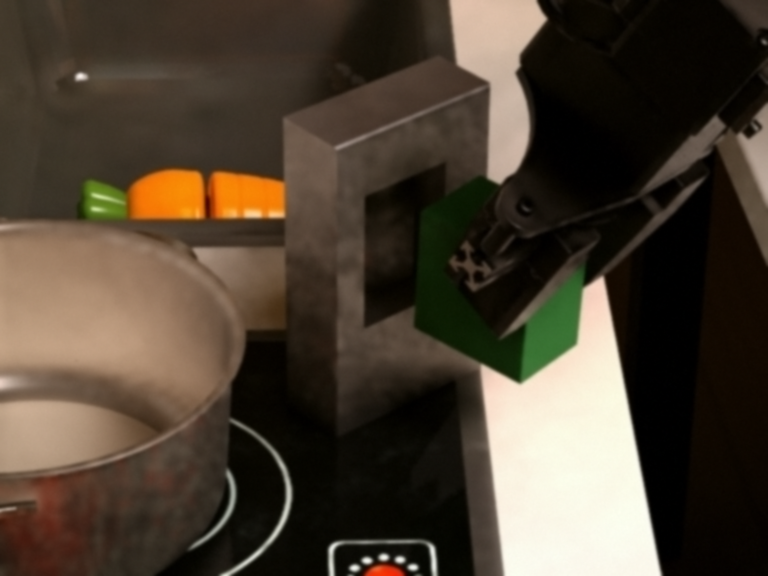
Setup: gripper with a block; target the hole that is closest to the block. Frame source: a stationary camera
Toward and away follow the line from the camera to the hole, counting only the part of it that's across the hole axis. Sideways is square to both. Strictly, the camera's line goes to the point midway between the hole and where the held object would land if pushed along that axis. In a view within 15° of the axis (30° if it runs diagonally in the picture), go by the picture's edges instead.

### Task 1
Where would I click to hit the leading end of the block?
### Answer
(446, 251)
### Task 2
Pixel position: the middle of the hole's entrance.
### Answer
(404, 245)
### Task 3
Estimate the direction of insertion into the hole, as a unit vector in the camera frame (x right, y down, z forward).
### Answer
[-0.65, -0.41, 0.64]
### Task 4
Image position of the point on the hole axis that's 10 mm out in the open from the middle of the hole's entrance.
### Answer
(428, 260)
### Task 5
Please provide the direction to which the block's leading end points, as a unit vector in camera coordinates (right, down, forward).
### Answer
[-0.76, -0.40, 0.51]
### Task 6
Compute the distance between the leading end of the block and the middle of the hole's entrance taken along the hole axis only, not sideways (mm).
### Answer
9
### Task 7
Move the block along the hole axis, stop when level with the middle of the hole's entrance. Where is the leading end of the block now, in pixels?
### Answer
(423, 237)
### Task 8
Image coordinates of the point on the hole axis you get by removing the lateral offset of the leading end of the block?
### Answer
(427, 259)
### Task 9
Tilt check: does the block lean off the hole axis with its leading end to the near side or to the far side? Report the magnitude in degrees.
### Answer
9° to the near side
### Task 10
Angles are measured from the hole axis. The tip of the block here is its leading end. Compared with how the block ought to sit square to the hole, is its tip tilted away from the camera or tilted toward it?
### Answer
Toward it
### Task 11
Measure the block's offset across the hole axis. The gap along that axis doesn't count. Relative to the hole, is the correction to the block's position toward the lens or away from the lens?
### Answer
Toward the lens
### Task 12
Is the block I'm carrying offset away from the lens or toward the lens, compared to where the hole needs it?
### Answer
It's offset away from the lens.
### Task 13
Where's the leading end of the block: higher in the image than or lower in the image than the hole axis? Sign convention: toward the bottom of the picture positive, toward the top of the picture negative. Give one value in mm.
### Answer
-5
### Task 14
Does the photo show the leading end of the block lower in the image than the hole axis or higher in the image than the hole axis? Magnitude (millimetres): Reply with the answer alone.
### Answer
5 mm higher
